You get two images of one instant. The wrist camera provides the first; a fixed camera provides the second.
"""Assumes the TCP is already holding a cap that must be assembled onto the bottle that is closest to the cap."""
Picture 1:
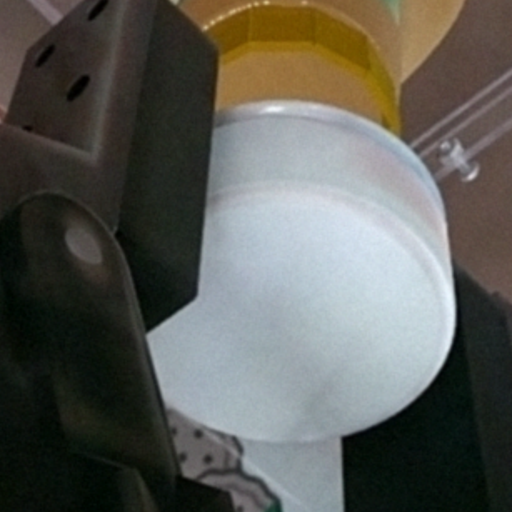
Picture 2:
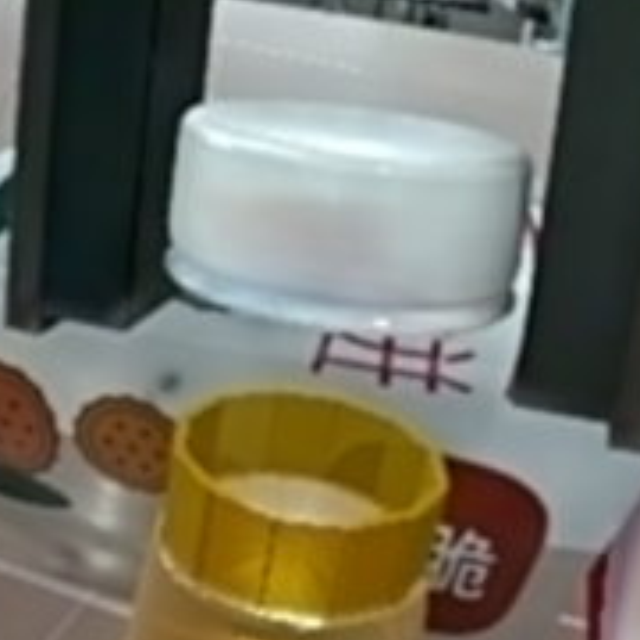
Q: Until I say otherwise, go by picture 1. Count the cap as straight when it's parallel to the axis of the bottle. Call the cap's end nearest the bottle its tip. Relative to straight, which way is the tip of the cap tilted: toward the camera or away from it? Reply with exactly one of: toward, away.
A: toward
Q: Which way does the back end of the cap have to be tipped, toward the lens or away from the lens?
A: Toward the lens
